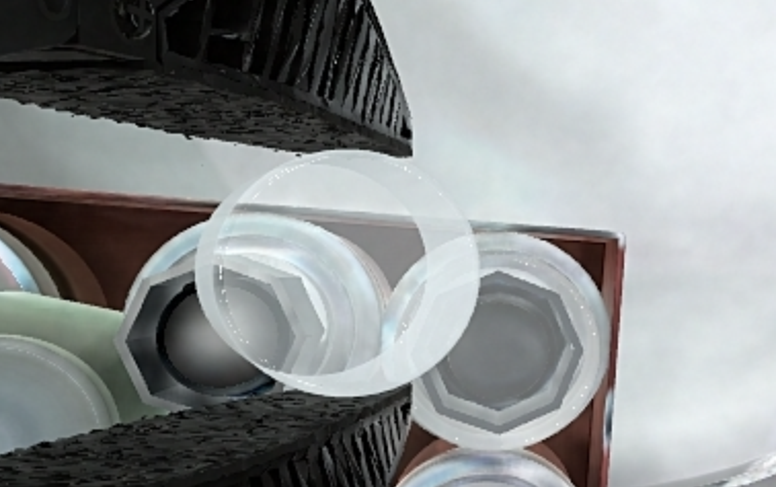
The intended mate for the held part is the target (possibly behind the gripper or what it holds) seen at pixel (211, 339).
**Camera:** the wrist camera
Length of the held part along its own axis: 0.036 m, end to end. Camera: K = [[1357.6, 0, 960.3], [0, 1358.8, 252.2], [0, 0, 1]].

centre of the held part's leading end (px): (315, 269)
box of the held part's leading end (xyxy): [195, 164, 426, 375]
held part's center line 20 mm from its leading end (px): (335, 271)
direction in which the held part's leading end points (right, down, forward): [-0.54, 0.00, 0.84]

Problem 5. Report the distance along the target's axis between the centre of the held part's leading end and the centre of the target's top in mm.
Hard to tell from nearly end-on: about 0 to 19 mm. A look from the side would help.
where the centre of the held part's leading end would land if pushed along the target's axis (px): (324, 269)

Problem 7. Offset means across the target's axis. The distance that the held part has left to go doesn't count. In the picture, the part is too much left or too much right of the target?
Too much right

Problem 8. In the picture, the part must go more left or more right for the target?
More left

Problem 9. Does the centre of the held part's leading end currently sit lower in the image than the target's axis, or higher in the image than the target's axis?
higher

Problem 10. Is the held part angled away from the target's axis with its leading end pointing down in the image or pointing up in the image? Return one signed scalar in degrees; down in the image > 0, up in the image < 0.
-1

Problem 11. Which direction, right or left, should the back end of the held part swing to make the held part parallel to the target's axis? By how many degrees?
13° left

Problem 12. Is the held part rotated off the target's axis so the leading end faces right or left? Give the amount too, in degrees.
13° left
